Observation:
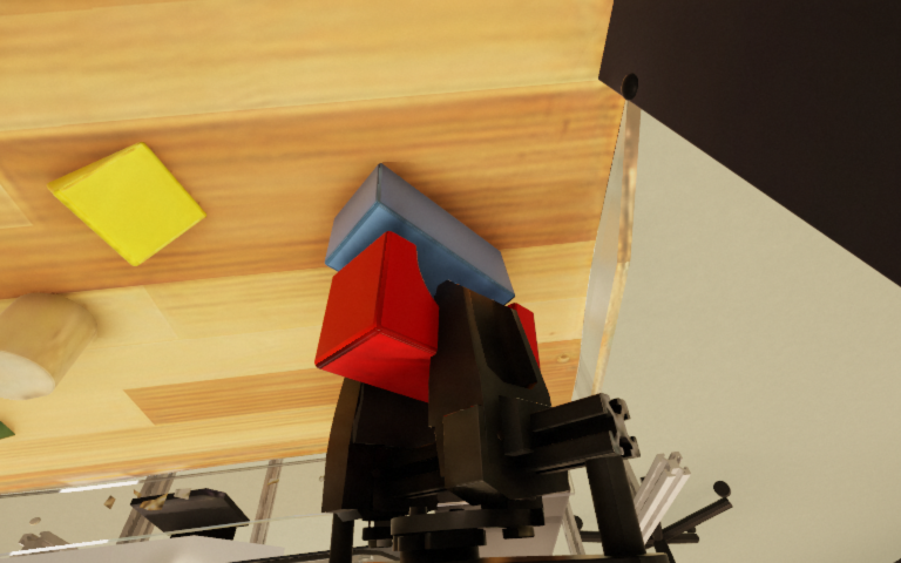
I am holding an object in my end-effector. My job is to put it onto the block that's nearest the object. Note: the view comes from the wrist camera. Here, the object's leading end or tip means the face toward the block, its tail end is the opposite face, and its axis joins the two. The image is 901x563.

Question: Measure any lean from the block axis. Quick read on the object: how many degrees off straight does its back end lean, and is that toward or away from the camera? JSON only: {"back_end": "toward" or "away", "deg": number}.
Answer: {"back_end": "away", "deg": 15}
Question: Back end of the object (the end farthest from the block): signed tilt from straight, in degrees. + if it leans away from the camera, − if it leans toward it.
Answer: 15°
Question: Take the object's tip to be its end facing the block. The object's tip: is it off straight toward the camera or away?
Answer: Toward, by 15°.
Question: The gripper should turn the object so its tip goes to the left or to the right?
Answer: So the tip goes to the left.
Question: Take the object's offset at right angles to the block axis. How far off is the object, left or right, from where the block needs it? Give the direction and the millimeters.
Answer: 3.8 mm right
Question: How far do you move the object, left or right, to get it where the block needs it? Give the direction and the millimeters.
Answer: 3.8 mm left
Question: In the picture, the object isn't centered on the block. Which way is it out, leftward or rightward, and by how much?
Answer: Rightward, 3.8 mm
